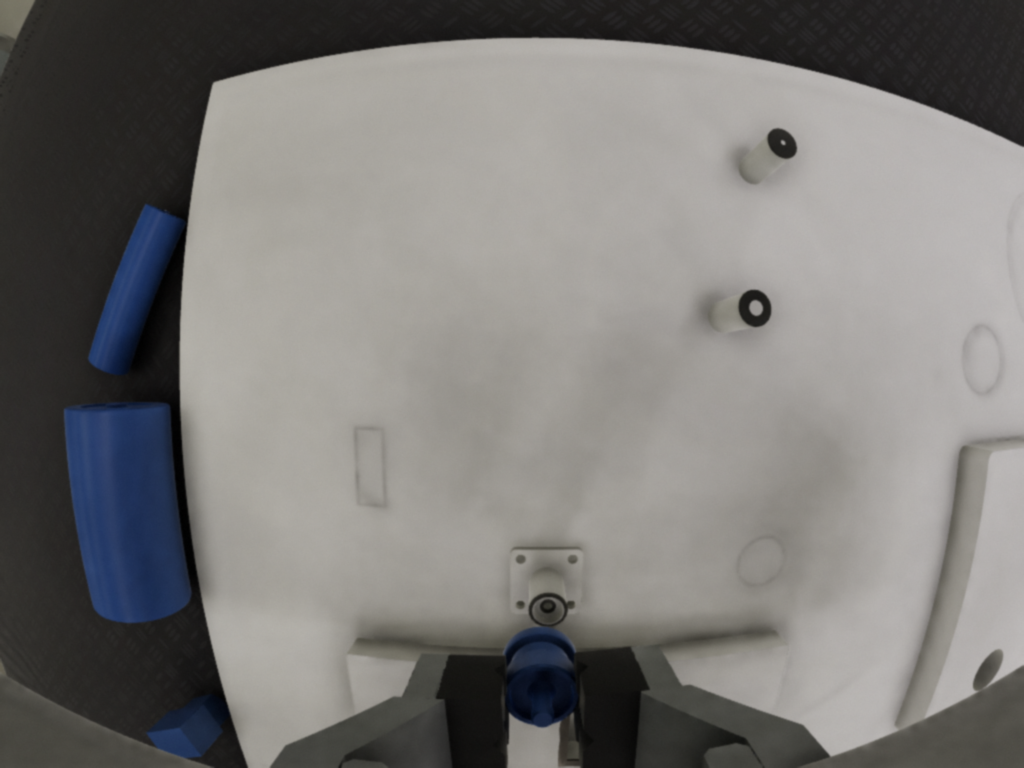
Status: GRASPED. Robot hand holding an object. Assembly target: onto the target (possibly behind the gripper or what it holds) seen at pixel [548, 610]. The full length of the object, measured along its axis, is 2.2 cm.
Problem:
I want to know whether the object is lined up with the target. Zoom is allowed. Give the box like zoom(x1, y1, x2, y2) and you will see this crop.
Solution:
zoom(450, 528, 690, 768)
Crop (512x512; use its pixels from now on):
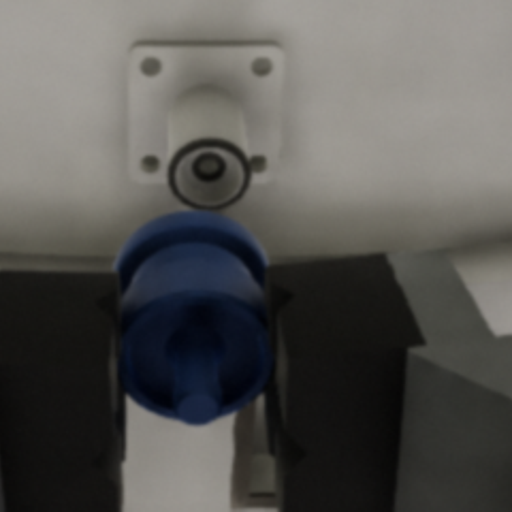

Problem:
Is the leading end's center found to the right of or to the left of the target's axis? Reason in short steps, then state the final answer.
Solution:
Leading end at [190, 276], target at [209, 177]
Gap along the axis ≈ 10.3 mm
Pushed straight on, it lands at [189, 223]
Its miss has a component of 22.1 px to the left
Scale that way ≈ 9.96 px/mm
Offset = 22.1 / 9.96 = 2.2 mm
Answer: left

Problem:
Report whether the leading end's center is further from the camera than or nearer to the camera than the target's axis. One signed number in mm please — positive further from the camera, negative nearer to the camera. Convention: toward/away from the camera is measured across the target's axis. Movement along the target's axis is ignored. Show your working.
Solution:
Leading end at [190, 276], target at [209, 177]
Gap along the axis ≈ 10.3 mm
Pushed straight on, it lands at [189, 223]
Its miss has a component of 44.9 px further from the camera
Scale that way ≈ 8.4 px/mm
Offset = 44.9 / 8.4 = 5.3 mm
Answer: 5.3

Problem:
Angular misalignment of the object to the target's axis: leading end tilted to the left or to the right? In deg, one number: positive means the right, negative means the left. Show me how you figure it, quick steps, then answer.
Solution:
Leading end at [190, 276]
20 mm back along its center line: [197, 393]
If it were straight, that would be at [194, 408]
The difference has a component of 3.9 px to the right
At about 13.18 px/mm, that's 3.9 / 13.18 = 0.3 mm
Its rear end leans asin(0.3 / 20) = 1° that way, so its leading end points to the left
Answer: -1

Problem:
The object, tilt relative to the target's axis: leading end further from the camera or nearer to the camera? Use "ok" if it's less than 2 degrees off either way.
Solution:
further

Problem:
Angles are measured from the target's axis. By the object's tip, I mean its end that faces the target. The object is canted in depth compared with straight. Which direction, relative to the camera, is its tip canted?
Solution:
Away from the camera

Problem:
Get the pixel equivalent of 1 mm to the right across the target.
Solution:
10.0
